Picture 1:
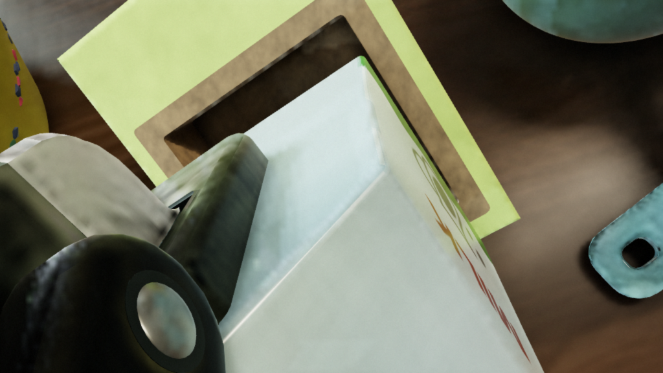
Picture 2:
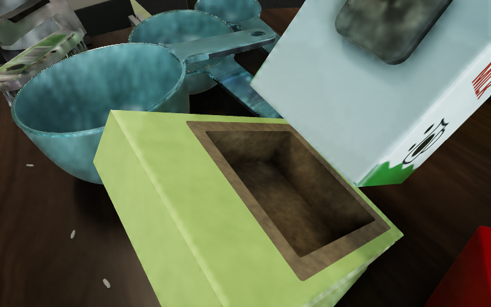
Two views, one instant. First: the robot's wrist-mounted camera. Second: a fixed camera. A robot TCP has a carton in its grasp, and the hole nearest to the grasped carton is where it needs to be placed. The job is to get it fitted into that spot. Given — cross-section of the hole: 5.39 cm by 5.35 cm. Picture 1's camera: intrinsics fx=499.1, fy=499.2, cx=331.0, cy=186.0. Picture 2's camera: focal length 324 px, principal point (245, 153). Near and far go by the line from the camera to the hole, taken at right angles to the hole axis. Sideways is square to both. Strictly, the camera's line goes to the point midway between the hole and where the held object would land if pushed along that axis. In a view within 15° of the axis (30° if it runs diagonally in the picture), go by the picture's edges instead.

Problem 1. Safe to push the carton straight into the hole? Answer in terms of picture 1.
No. Tilt the carton's back end 7° left and 3° closer to the camera, pivoting on its leading end. Shift the carton 7.3 mm left and 2.3 mm closer to the camera. Then push it straight in.
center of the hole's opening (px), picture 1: (310, 171)
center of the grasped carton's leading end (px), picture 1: (325, 218)
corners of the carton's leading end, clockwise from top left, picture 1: (158, 189), (363, 51), (484, 245), (296, 344)
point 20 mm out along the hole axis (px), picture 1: (295, 200)
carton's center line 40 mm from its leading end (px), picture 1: (319, 351)
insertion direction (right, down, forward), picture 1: [0.11, -0.33, 0.94]
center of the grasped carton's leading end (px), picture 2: (328, 137)
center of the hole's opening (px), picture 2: (294, 177)
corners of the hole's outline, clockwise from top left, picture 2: (203, 130), (291, 131), (375, 220), (299, 258)
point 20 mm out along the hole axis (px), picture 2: (326, 137)
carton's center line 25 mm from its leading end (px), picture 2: (375, 80)
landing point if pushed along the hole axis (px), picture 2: (301, 171)
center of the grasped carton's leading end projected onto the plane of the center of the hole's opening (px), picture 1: (334, 190)
